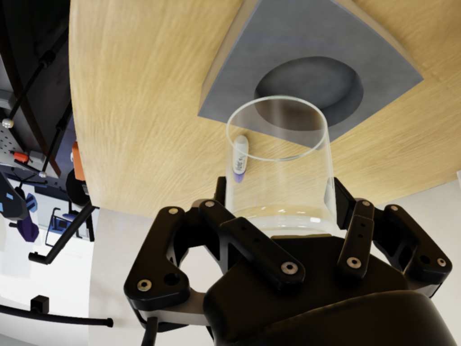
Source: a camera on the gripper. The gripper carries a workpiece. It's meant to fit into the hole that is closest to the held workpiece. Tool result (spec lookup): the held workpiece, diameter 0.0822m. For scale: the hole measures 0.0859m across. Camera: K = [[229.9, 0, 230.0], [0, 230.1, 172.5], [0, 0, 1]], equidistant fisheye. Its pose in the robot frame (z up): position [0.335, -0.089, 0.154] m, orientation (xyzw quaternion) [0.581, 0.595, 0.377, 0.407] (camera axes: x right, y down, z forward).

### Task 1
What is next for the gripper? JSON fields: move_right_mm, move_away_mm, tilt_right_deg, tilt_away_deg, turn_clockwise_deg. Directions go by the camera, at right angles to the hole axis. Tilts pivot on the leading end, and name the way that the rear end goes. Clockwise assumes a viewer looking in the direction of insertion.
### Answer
{"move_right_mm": 29.0, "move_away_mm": -18.9, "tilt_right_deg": -1, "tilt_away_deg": 6, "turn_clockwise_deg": 0}

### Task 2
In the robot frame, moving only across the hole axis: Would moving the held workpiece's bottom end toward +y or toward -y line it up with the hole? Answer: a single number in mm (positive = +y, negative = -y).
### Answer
22.2

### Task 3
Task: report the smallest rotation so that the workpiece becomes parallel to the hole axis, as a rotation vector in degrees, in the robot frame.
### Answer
[-1, 6, 0]

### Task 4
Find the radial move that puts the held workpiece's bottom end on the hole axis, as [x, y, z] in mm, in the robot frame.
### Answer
[-26.5, 22.2, 0.0]

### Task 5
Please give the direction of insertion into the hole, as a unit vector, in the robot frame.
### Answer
[0.00, 0.00, -1.00]
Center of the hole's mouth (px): (310, 100)
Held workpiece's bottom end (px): (277, 132)
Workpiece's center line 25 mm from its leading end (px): (279, 158)
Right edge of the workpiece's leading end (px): (327, 126)
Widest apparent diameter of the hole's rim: 110 px
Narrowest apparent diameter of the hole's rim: 74 px
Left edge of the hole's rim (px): (255, 106)
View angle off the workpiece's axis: 51°
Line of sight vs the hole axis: 50°
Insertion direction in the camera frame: [0.05, -0.92, 0.38]
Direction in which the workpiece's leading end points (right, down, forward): [0.06, -0.88, 0.47]
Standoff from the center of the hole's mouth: 13.7 mm
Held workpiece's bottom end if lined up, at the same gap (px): (313, 114)
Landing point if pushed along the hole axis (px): (276, 118)
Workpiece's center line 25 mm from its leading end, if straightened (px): (278, 159)
